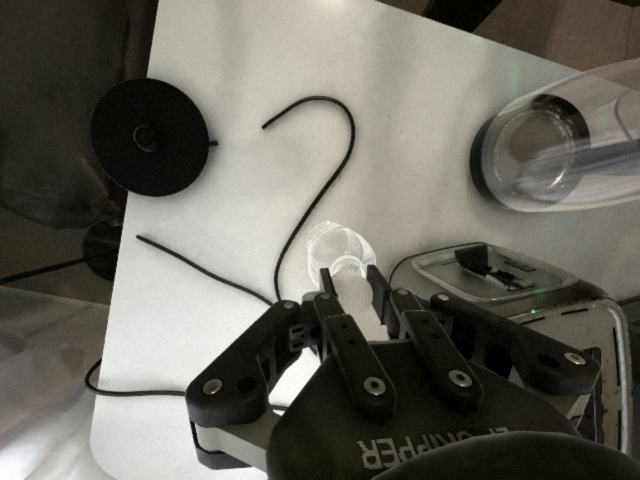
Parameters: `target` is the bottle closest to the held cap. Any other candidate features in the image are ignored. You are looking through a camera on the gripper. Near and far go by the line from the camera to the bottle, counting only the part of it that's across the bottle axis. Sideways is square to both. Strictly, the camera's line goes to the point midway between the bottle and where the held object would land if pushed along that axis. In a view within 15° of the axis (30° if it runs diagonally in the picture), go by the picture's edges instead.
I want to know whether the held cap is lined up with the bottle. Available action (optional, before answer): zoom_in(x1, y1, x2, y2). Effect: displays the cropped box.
zoom_in(300, 230, 400, 330)
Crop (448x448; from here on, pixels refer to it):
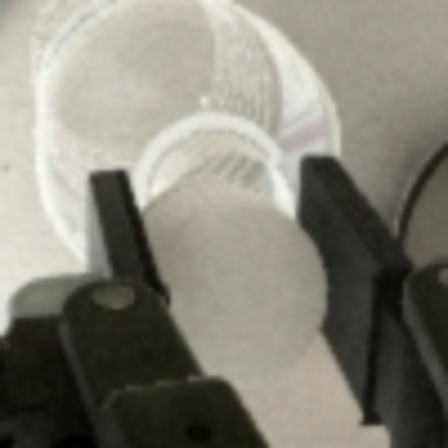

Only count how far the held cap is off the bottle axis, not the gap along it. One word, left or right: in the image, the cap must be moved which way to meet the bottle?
right

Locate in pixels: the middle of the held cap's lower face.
(209, 264)

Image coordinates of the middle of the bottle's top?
(228, 219)

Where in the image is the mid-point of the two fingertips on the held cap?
(209, 224)

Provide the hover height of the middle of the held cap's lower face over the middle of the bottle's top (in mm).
12

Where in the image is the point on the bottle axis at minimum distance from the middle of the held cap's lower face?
(243, 241)

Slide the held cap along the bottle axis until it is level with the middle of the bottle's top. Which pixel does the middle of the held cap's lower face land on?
(197, 240)

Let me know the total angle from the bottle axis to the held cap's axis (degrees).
4
